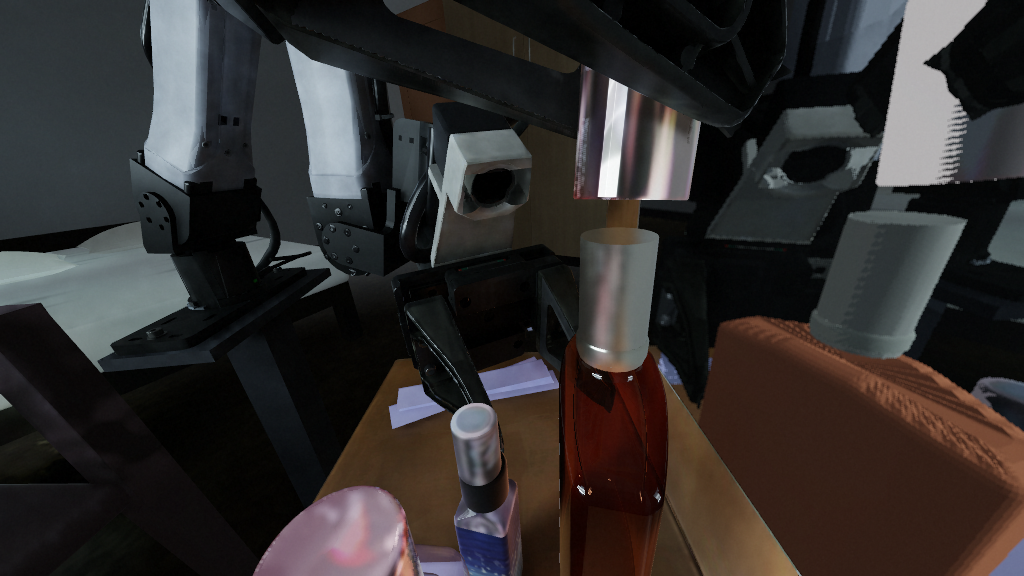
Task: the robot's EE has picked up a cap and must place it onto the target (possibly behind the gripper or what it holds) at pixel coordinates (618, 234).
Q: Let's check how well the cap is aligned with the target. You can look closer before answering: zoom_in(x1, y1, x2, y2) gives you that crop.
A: zoom_in(510, 60, 790, 340)
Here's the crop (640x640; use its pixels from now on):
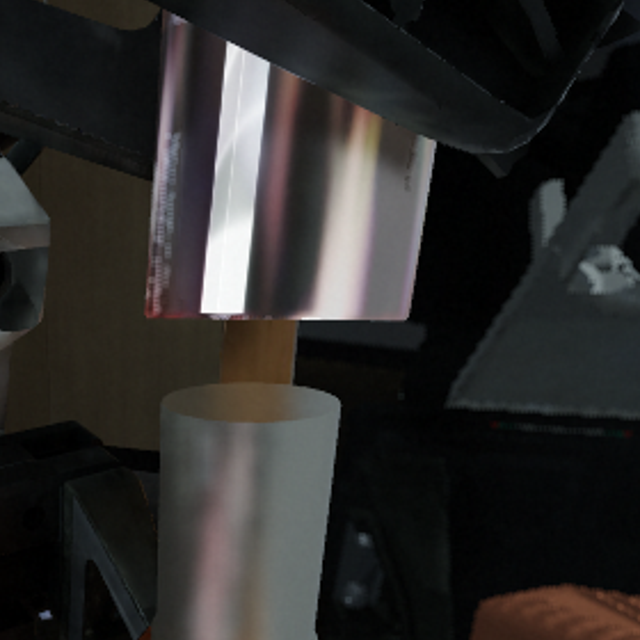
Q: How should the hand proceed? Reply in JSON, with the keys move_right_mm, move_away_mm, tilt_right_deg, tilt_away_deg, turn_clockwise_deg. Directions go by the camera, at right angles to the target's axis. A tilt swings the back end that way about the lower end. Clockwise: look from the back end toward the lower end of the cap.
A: {"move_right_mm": -1.5, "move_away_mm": 6.1, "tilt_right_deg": -2, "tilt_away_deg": -8, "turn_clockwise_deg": 0}
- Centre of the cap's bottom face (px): (269, 319)
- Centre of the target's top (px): (247, 399)
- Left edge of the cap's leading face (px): (145, 318)
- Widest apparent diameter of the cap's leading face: 262 px
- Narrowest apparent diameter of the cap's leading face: 2 px
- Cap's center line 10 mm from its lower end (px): (281, 202)
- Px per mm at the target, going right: 9.9
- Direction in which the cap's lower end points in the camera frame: [-0.01, 0.96, 0.27]
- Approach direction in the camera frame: [0.07, 0.92, 0.39]
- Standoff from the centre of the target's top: 9.1 mm
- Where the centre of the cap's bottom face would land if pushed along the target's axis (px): (261, 415)
